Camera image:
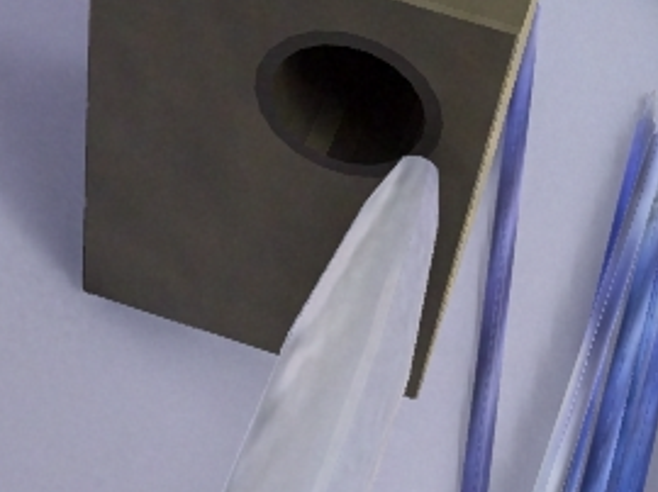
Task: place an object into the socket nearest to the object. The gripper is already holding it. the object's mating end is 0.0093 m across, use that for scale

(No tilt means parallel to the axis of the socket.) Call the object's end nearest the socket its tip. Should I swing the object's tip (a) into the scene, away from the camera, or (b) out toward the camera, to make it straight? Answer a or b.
a
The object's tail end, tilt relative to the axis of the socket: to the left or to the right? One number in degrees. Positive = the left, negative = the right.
0
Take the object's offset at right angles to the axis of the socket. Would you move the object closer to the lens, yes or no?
Yes
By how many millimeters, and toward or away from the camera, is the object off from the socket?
2.9 mm away from the camera.
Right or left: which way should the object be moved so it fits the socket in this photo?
left
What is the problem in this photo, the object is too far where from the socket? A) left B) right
B
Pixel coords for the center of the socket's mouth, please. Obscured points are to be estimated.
[347, 106]
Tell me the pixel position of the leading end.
[418, 168]
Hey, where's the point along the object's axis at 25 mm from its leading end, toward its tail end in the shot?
[316, 442]
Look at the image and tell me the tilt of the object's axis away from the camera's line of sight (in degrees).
55°
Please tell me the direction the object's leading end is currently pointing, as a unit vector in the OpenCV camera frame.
[0.32, -0.73, 0.60]
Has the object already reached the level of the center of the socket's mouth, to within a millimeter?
Yes
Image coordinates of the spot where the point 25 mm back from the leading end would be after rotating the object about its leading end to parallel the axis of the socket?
[328, 419]
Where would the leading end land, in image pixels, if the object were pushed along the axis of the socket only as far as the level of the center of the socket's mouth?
[421, 162]
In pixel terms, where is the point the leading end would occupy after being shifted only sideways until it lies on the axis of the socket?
[344, 112]
